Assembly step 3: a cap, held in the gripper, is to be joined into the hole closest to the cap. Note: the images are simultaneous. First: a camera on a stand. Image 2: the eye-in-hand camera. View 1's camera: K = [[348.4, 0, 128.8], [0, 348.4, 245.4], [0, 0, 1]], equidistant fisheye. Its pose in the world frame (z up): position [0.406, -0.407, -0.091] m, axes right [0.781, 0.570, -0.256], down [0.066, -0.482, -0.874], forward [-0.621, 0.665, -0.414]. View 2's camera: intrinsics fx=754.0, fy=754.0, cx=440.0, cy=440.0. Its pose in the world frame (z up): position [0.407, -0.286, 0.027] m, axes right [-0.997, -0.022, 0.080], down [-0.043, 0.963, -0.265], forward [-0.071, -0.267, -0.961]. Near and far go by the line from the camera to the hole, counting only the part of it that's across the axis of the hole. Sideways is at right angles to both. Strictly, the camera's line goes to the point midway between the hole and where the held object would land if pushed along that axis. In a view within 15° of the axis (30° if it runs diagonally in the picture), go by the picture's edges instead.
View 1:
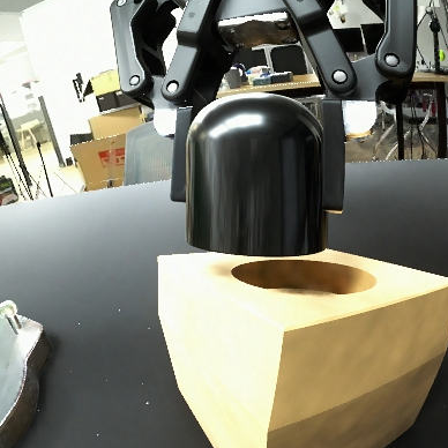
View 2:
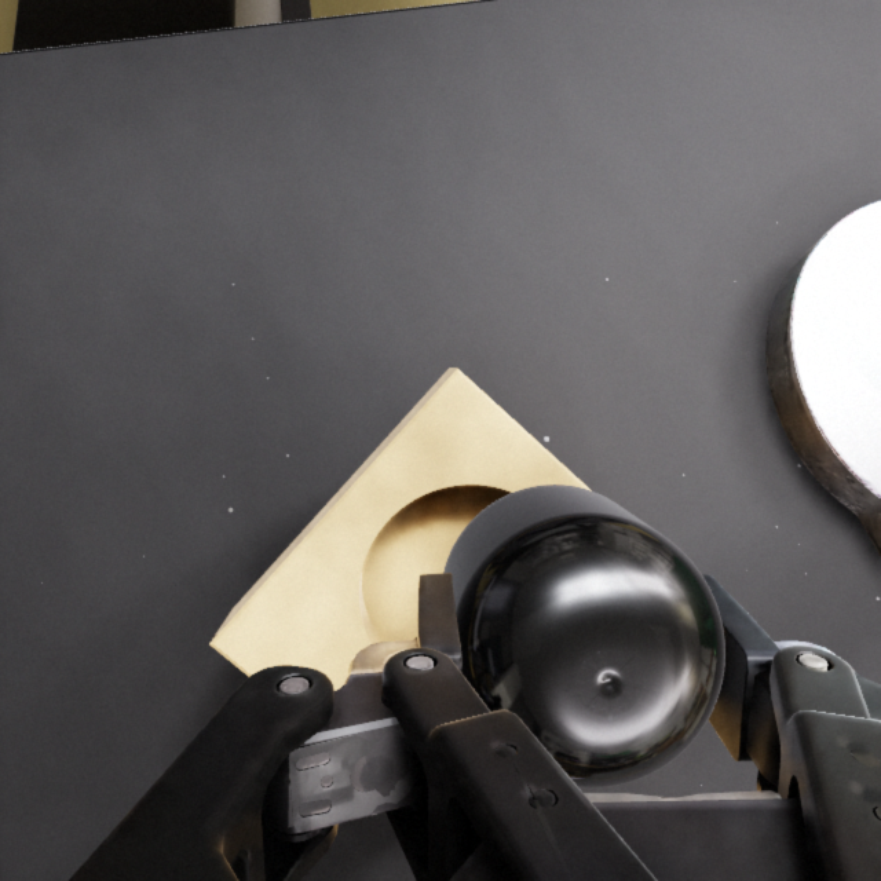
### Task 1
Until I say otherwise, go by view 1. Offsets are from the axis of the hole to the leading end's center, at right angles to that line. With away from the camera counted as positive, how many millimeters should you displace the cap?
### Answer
-1 mm
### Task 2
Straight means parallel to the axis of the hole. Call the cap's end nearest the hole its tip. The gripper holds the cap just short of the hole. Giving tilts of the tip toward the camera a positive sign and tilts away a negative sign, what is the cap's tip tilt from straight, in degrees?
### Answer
-2°
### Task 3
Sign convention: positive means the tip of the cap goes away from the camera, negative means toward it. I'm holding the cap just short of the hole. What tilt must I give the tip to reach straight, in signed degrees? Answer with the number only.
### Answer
-2
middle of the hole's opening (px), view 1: (304, 273)
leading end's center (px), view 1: (256, 241)
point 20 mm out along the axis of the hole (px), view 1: (307, 218)
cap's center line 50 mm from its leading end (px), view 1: (255, 105)
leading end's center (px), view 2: (552, 595)
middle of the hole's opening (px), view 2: (469, 593)
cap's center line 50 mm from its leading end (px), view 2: (606, 677)
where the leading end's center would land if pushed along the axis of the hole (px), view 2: (543, 582)
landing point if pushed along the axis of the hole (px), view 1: (255, 270)
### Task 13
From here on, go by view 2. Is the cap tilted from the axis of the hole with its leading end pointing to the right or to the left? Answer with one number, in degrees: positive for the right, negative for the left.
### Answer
0
